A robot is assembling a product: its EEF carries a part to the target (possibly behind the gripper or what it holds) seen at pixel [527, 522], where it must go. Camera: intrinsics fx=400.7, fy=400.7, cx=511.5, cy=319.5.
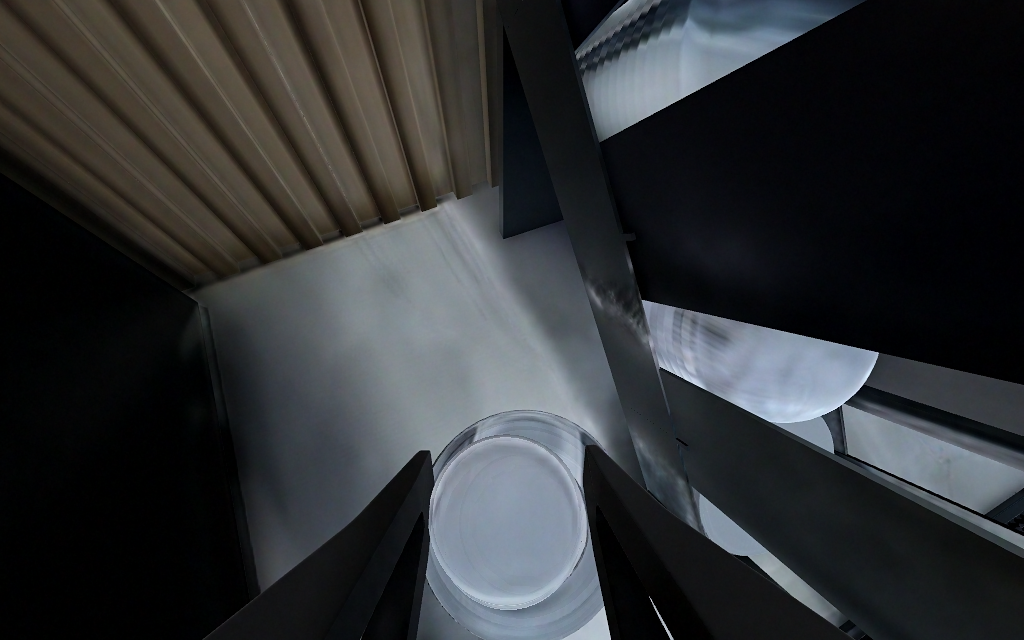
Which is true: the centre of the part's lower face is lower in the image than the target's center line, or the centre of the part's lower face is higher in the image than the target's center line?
Higher

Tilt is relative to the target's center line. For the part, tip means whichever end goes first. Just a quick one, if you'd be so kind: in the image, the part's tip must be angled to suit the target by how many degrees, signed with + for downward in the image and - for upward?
-10°

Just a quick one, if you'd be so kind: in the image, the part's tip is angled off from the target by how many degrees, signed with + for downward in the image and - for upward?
+10°

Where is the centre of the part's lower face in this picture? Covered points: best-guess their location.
(509, 520)

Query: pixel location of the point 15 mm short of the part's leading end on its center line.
(509, 512)

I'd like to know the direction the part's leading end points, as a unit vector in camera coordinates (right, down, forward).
[-0.02, 0.56, 0.83]

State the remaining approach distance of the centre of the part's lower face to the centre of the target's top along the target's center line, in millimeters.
Hard to tell from nearly end-on: probably 1 to 16 mm. A side view would help.

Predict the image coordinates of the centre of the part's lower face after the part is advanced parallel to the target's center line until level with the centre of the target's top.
(508, 519)
